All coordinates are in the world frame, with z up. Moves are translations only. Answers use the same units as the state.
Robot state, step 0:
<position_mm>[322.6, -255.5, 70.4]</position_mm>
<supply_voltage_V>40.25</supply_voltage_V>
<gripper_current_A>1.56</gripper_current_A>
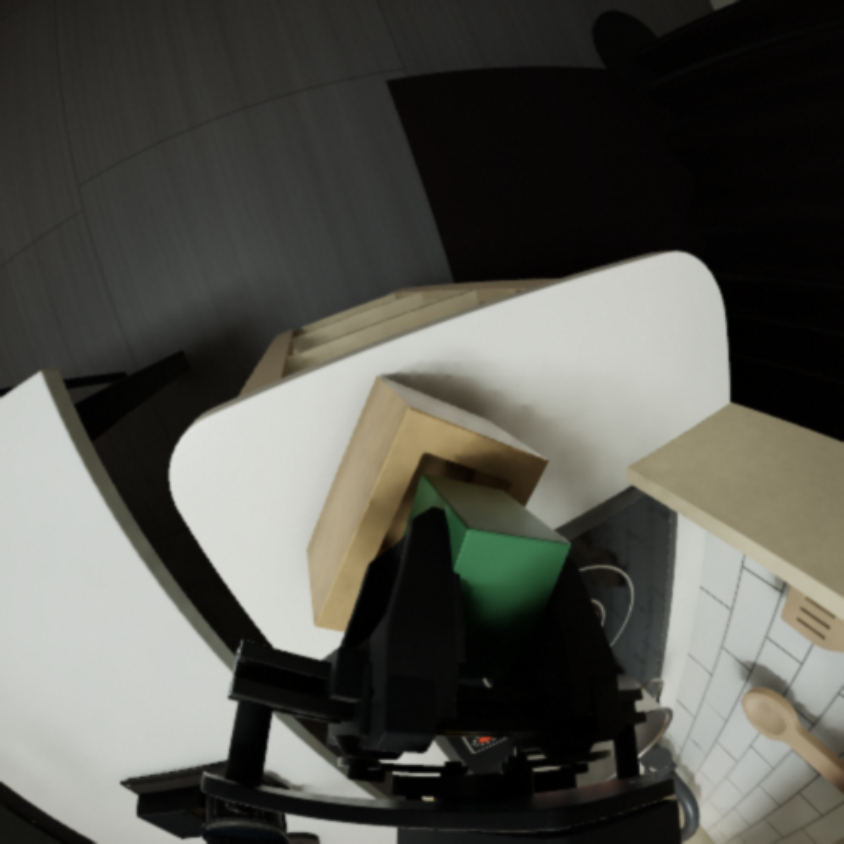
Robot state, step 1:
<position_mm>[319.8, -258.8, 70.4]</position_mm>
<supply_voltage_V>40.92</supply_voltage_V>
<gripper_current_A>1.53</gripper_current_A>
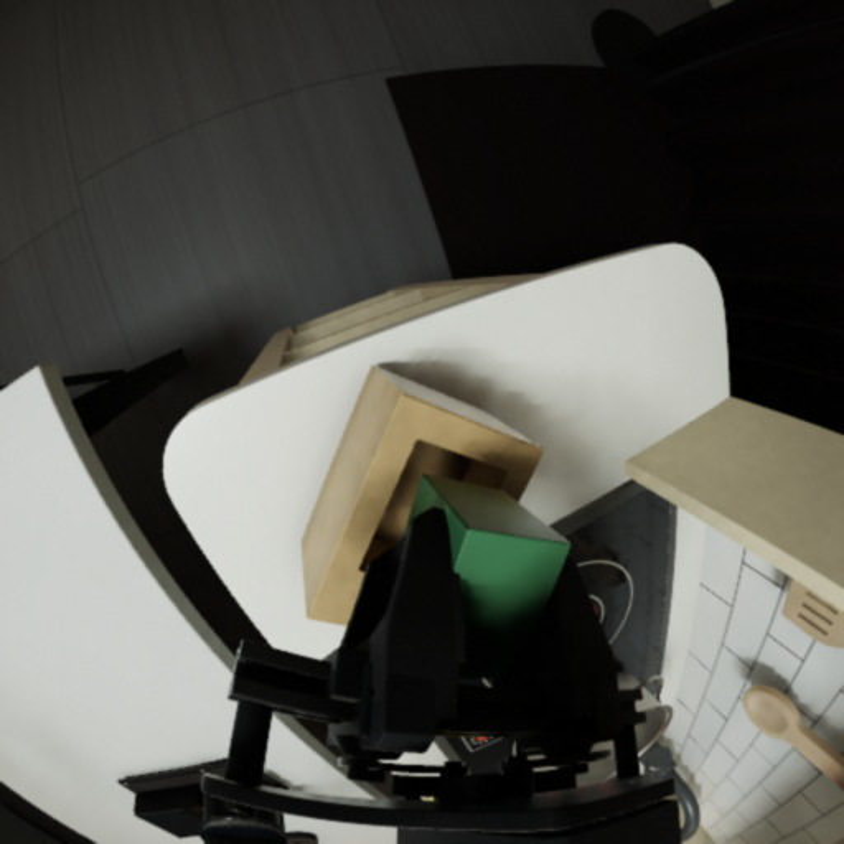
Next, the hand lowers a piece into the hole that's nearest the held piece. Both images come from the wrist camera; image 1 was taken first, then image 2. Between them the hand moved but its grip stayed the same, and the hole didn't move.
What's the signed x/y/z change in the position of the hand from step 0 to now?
[-2.8, -3.3, 0.0]

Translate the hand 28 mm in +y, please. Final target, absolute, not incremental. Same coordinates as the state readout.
[319.8, -230.8, 70.4]
